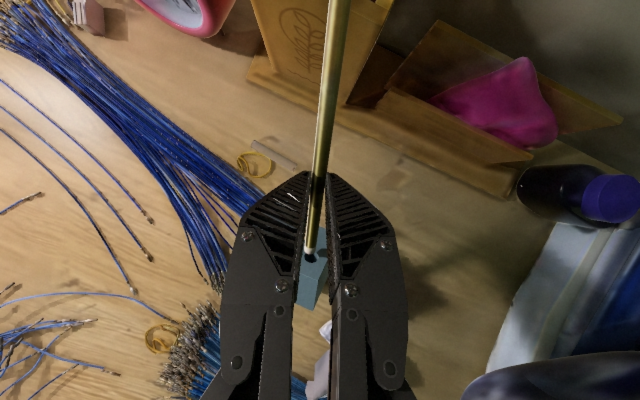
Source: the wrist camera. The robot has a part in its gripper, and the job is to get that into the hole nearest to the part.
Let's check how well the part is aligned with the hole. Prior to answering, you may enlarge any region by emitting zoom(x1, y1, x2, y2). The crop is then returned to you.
zoom(250, 200, 350, 300)
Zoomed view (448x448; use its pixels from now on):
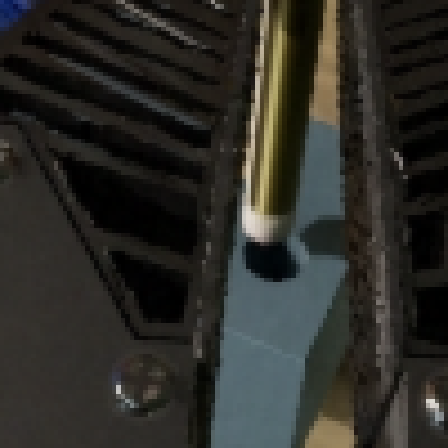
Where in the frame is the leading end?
(268, 226)
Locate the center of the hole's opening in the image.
(275, 254)
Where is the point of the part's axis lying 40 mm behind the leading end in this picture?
(291, 37)
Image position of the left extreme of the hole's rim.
(242, 251)
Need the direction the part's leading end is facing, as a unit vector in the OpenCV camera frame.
[-0.11, 0.81, 0.57]
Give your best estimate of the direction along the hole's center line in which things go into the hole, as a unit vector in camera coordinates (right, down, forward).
[-0.10, 0.78, 0.62]
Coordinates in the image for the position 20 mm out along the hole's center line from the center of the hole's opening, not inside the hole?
(284, 175)
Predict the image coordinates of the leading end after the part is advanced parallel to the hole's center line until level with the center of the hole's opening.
(266, 245)
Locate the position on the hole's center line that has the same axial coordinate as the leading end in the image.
(277, 236)
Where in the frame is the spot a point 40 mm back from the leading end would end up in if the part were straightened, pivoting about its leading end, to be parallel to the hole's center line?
(288, 48)
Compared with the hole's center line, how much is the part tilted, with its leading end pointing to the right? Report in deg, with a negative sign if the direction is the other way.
-0.3
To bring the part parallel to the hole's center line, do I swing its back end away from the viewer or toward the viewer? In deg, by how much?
Toward, 3.6°
